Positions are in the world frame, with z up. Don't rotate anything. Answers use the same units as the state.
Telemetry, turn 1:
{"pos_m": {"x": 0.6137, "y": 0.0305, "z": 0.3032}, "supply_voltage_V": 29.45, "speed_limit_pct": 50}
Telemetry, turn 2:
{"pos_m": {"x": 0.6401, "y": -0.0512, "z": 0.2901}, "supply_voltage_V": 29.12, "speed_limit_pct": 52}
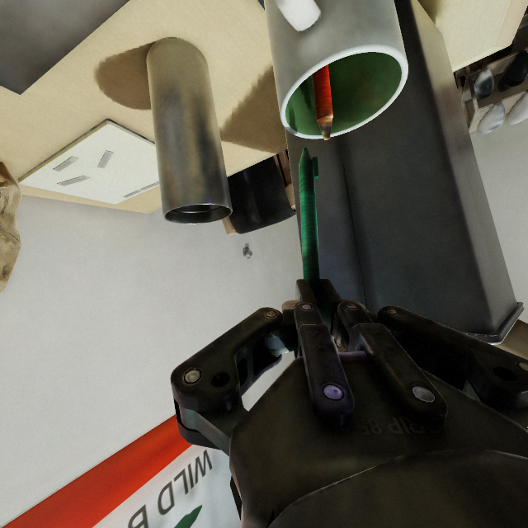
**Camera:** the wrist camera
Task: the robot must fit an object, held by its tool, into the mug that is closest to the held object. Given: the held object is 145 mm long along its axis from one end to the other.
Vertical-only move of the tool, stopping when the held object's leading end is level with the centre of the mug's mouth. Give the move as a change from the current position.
{"x": 0.0000, "y": 0.0000, "z": -0.0147}
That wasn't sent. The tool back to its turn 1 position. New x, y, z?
{"x": 0.6137, "y": 0.0305, "z": 0.3032}
